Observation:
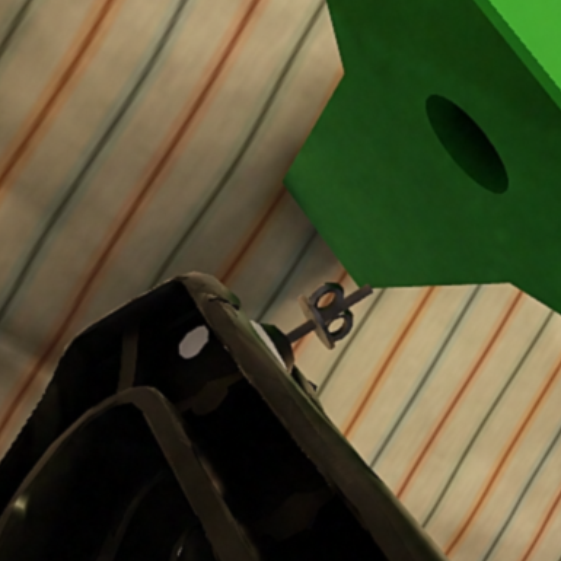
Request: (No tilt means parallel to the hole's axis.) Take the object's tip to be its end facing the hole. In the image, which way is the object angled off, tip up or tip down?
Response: Tip down
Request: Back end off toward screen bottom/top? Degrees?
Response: Toward screen top, 5°
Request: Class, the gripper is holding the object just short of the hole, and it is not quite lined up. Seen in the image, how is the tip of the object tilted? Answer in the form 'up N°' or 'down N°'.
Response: down 5°
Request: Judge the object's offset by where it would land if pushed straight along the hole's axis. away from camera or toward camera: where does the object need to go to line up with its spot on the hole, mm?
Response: toward camera, 7.4 mm
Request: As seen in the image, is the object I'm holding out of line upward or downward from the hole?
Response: downward
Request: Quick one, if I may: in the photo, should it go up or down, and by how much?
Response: Up, 4.4 mm
